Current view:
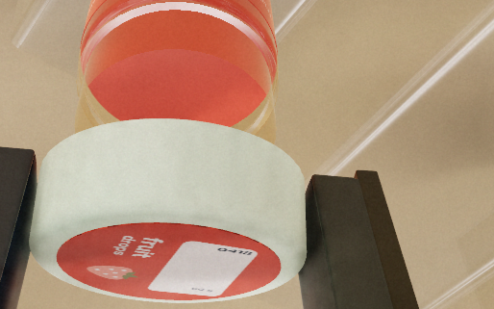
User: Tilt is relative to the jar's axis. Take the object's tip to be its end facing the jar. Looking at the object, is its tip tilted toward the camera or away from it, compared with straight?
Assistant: toward
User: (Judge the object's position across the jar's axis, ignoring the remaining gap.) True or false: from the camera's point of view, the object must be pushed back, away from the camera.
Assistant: True
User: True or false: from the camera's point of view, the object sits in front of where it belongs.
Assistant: True
